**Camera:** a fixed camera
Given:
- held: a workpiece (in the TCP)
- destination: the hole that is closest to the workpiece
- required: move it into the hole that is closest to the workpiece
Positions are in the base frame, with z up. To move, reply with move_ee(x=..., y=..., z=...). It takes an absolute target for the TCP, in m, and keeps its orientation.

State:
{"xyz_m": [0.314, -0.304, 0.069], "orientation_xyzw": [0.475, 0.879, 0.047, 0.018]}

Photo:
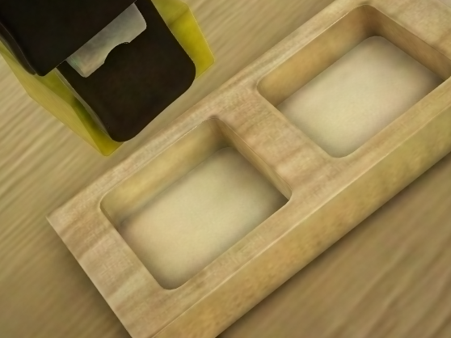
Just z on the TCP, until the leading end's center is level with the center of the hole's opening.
move_ee(x=0.314, y=-0.304, z=0.020)
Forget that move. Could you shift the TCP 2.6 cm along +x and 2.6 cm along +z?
move_ee(x=0.340, y=-0.304, z=0.095)
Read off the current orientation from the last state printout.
[0.475, 0.879, 0.047, 0.018]
